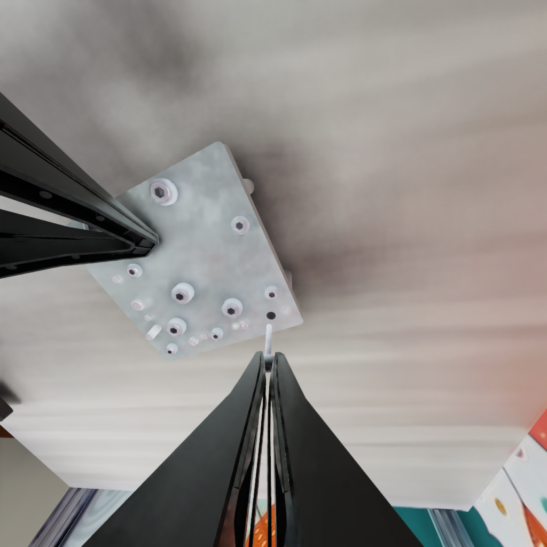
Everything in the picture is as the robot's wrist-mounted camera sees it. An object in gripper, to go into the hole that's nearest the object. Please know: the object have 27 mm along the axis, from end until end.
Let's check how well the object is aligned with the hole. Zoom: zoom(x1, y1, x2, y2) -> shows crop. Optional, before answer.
zoom(210, 270, 320, 380)
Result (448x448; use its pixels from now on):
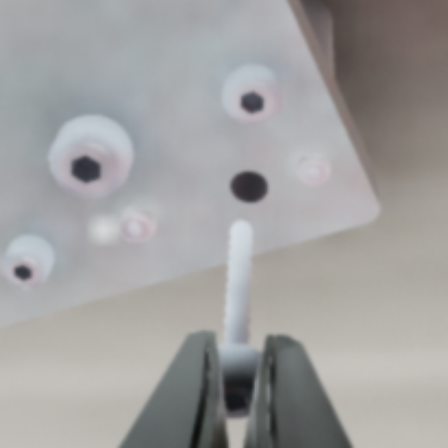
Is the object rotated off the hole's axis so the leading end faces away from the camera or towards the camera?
Towards
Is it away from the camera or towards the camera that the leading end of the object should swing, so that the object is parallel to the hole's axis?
Away
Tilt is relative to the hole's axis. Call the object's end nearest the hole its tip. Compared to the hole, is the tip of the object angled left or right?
Left.
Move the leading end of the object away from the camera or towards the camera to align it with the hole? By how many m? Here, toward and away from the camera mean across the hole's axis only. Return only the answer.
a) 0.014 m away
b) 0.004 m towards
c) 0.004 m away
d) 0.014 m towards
c
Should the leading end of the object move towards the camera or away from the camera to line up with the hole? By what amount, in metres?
Away, 0.004 m
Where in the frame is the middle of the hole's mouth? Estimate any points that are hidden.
(249, 187)
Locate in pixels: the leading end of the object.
(241, 227)
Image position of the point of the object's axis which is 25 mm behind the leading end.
(234, 383)
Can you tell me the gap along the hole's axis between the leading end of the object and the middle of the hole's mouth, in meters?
0.015 m
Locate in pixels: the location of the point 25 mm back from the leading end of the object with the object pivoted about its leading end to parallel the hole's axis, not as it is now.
(223, 370)
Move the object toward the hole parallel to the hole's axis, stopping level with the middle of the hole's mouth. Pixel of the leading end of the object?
(249, 165)
